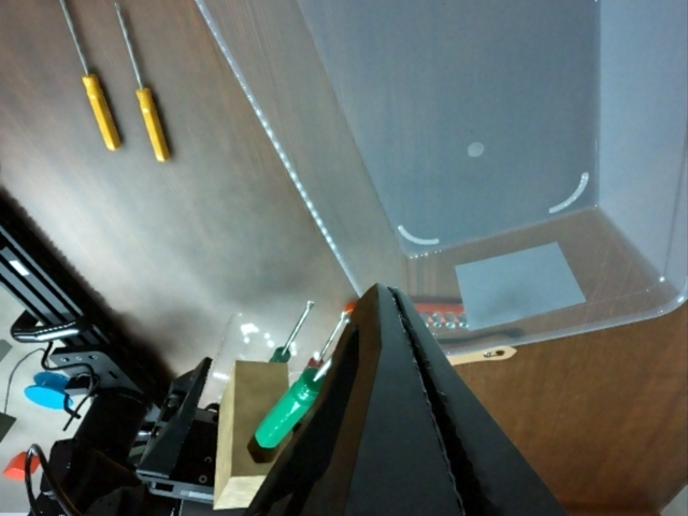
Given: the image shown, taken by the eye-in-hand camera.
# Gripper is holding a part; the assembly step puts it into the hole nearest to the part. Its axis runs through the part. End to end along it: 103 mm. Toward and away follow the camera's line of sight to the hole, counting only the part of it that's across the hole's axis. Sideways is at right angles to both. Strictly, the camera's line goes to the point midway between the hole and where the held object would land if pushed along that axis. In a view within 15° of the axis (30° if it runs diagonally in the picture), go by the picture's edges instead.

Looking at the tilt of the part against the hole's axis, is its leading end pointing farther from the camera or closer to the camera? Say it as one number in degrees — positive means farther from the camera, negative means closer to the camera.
-4
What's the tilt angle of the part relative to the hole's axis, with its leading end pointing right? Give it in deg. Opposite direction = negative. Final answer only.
-5
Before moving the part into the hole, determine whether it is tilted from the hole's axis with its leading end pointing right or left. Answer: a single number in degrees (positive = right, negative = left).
-5
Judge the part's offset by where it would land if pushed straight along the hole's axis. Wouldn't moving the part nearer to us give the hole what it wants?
No
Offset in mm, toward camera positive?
2.3 mm
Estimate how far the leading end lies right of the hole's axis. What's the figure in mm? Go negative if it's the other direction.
-1.3
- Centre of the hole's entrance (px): [263, 446]
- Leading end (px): [266, 437]
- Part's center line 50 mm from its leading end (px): [313, 381]
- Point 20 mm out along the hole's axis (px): [274, 429]
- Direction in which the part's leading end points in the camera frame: [-0.46, 0.67, 0.58]
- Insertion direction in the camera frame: [-0.36, 0.68, 0.64]
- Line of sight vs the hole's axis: 24°
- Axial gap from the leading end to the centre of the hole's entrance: 14.4 mm
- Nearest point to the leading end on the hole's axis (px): [271, 434]
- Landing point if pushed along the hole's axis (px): [258, 449]
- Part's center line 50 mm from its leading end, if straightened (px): [298, 382]
